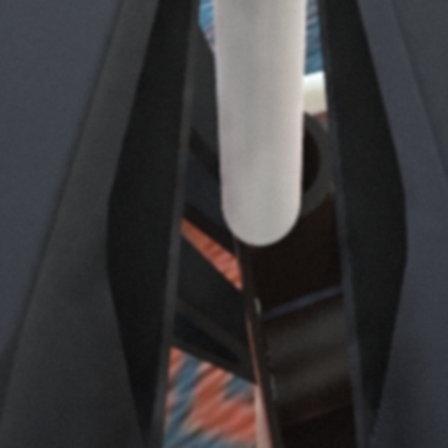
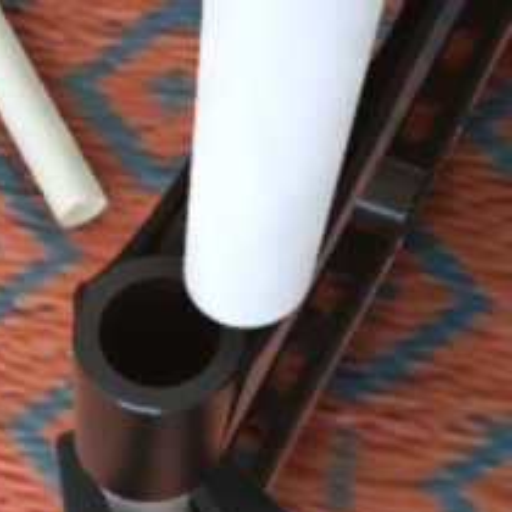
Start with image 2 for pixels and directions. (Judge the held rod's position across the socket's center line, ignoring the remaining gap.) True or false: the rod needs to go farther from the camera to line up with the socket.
False
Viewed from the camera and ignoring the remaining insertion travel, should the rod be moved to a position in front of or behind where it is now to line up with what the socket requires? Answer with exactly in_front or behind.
in_front
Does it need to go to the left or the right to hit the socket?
left
